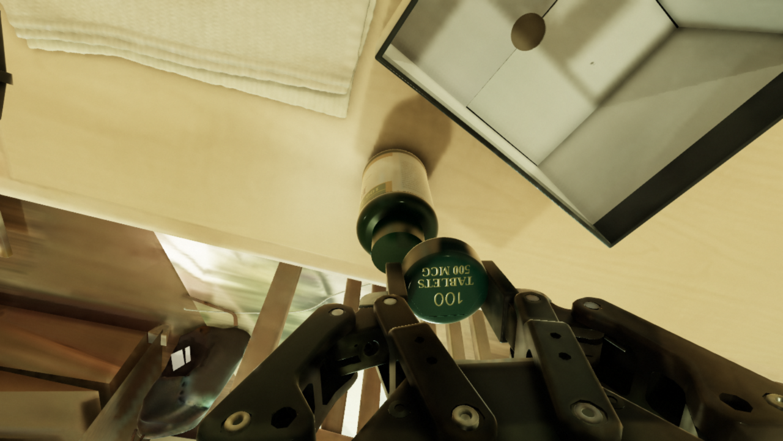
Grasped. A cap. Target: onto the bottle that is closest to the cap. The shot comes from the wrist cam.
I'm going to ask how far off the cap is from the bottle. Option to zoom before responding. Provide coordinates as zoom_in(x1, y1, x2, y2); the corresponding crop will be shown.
zoom_in(330, 130, 570, 370)
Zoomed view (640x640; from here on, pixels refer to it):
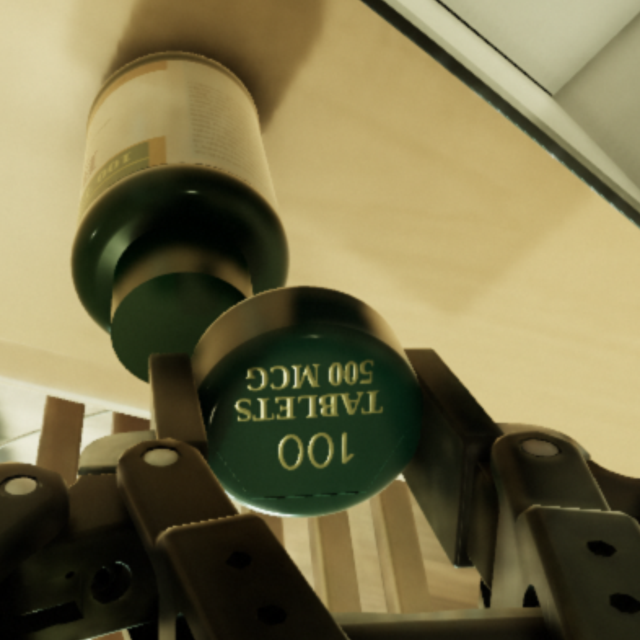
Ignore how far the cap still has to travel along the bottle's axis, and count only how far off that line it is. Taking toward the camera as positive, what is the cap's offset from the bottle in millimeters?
4.8 mm
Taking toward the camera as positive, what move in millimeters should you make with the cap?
-4.8 mm
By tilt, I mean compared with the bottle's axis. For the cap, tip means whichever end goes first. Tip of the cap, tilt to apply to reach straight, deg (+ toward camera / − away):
5°
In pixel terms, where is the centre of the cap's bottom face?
(295, 378)
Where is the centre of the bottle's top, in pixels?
(184, 333)
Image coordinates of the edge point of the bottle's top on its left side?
(110, 342)
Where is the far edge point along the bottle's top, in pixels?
(194, 390)
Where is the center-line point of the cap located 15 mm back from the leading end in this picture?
(307, 430)
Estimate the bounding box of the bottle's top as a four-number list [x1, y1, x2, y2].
[110, 271, 259, 390]
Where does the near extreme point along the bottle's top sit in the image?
(174, 271)
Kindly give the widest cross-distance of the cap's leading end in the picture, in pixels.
218 px
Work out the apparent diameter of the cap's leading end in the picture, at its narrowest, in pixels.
178 px
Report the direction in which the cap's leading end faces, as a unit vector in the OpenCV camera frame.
[-0.01, -0.44, 0.90]
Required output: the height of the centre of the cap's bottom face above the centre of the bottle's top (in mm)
23.7 mm
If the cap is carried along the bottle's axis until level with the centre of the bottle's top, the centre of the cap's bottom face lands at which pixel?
(278, 302)
